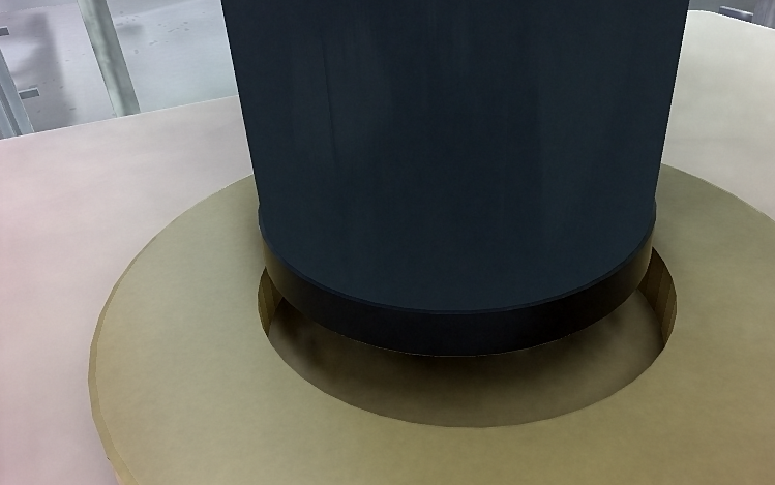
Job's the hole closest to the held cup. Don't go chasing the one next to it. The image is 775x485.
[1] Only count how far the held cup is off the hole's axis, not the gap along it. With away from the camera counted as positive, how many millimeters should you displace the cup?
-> -10 mm
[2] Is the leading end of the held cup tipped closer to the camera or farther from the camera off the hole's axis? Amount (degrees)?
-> 1 deg farther
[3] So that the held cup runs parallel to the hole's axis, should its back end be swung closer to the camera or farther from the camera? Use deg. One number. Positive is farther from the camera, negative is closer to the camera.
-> +1
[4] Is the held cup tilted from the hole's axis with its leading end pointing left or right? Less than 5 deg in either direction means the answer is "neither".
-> neither
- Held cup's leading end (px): (452, 228)
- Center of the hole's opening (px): (460, 270)
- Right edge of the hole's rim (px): (669, 271)
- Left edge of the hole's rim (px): (263, 269)
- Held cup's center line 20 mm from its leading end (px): (451, 144)
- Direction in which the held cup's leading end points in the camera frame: [0.06, 0.82, 0.57]
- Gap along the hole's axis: 4 mm
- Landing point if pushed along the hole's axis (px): (452, 244)
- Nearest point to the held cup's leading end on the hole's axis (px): (461, 253)
